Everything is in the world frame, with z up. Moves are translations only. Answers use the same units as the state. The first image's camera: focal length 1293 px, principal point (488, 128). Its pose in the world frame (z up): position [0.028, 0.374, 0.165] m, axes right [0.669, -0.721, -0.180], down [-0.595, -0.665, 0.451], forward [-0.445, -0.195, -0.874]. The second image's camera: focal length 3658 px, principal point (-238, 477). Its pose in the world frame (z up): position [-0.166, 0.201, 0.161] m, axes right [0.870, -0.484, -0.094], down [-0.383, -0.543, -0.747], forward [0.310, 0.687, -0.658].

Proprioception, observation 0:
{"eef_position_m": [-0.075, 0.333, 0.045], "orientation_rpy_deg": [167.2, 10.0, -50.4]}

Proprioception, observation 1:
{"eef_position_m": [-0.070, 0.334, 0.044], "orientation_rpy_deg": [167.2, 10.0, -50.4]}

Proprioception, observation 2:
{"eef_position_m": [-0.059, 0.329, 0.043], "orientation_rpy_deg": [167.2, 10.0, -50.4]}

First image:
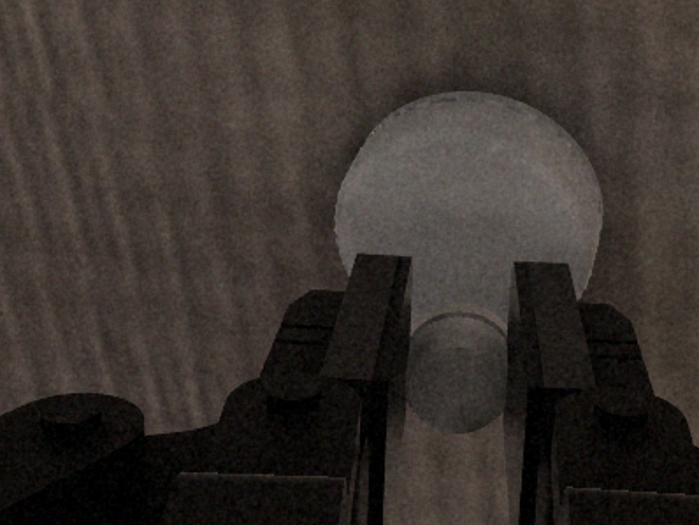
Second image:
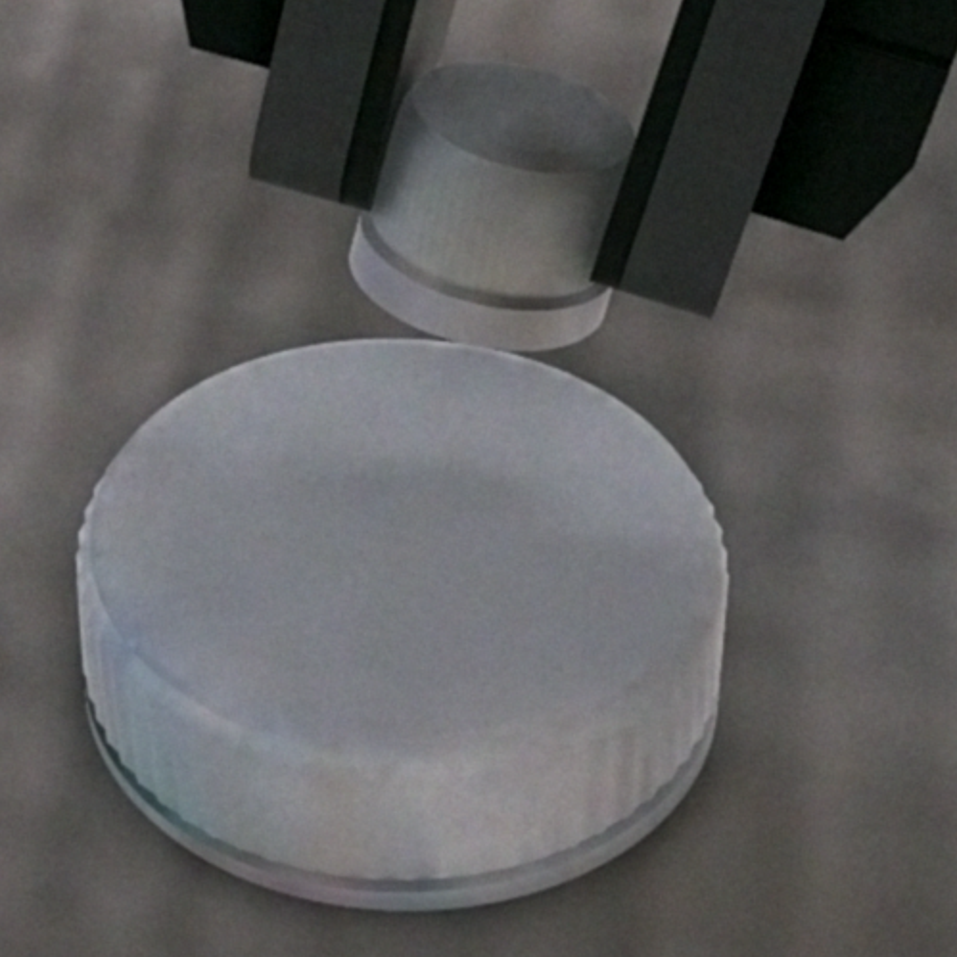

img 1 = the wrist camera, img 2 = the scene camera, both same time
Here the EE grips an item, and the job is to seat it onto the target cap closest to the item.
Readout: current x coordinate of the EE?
-0.059

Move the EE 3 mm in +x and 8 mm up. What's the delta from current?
[0.003, 0.000, 0.008]

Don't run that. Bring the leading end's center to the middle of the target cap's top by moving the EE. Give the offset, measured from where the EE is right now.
[-0.001, 0.005, -0.021]

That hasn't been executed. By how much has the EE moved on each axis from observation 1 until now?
[0.011, -0.005, -0.001]
